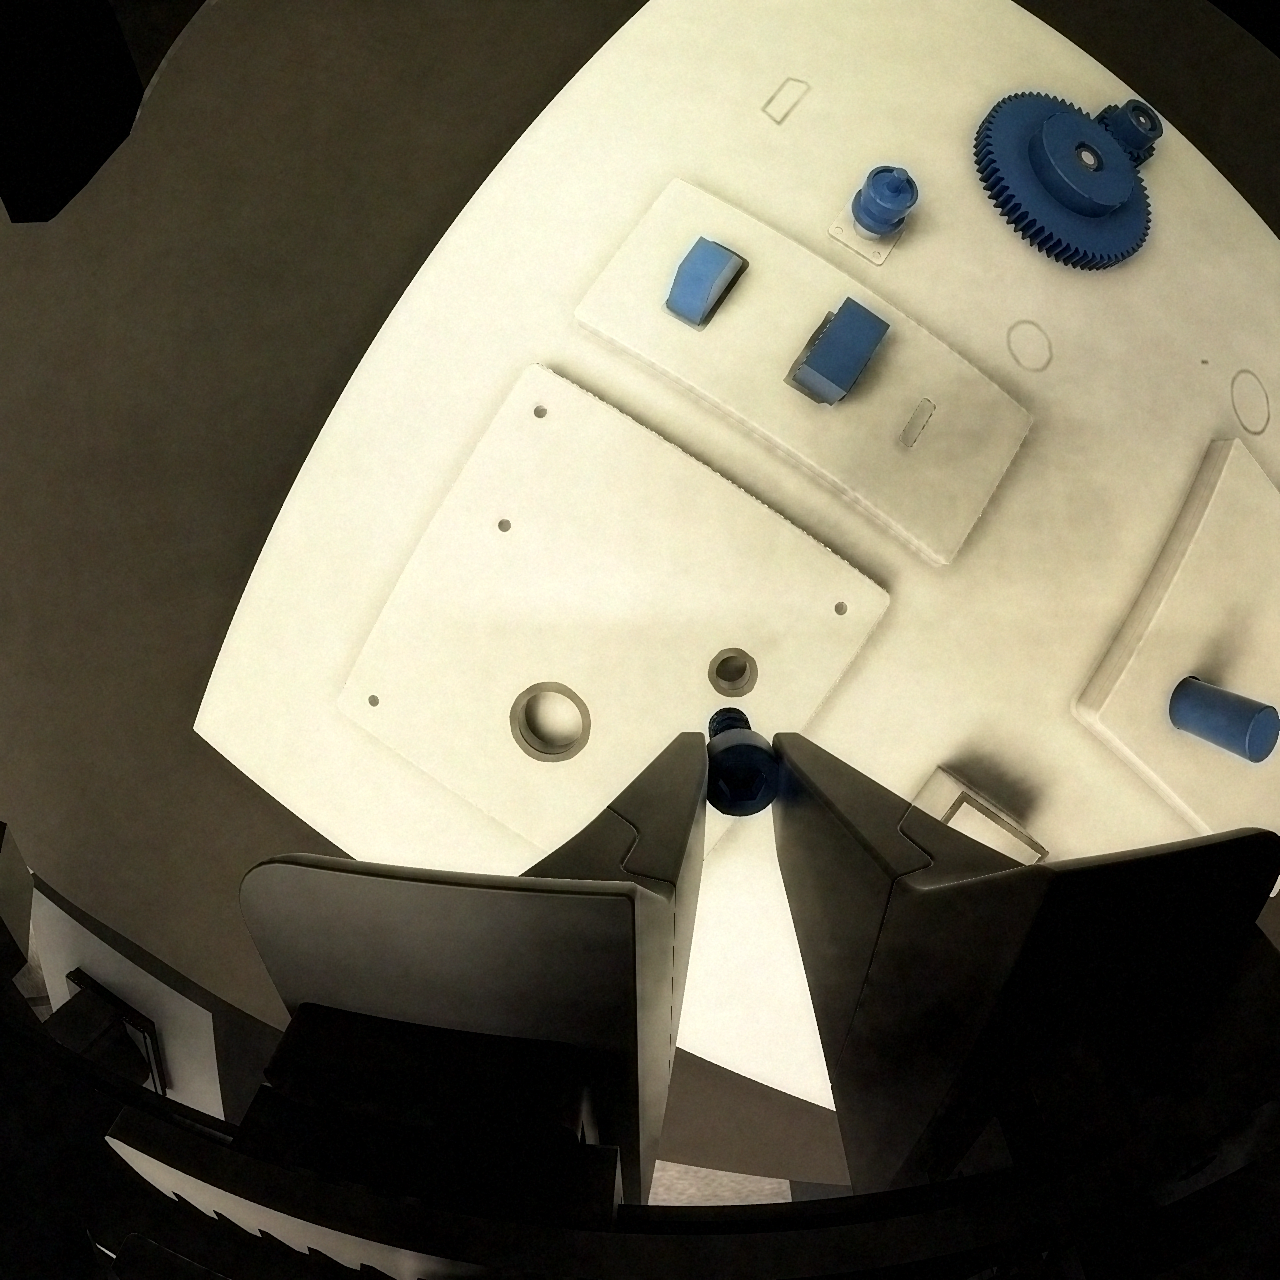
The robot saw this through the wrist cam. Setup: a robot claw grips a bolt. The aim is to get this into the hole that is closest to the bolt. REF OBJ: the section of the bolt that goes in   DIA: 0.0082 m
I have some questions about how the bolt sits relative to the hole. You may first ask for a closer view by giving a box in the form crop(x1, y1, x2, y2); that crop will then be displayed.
crop(630, 580, 830, 780)
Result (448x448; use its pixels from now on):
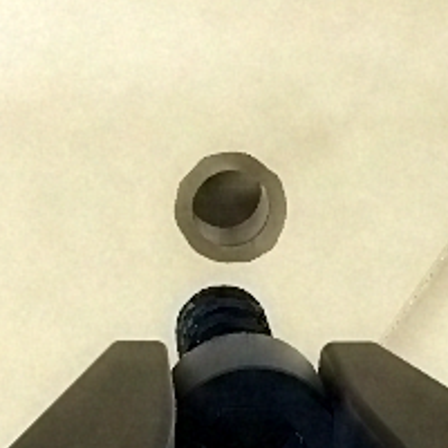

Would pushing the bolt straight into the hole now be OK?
No. Move the bolt 3.6 mm right and 3.0 mm up in the image. Then slide it straight in.
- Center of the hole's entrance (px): [230, 208]
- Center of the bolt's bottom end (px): [220, 326]
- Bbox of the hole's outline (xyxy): [192, 170, 269, 246]
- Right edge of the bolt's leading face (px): [267, 327]
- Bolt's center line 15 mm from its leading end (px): [235, 386]
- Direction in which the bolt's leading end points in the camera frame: [0.05, -0.19, 0.98]

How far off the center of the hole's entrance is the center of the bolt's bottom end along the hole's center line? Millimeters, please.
Can't tell exactly from nearly end-on: about 32 to 50 mm. A look from the side would help.
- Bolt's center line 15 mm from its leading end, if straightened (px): [233, 381]
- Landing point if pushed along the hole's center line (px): [198, 234]
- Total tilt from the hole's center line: 2 deg
